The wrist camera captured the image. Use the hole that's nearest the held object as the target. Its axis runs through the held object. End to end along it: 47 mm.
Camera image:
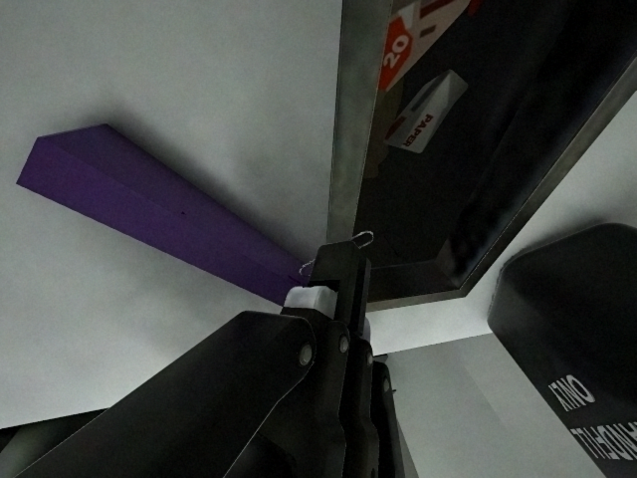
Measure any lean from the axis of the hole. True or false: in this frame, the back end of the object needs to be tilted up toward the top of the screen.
True
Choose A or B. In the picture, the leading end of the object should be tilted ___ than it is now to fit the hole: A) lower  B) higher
A
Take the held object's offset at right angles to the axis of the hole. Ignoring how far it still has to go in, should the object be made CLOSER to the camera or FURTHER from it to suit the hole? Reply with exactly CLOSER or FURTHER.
FURTHER
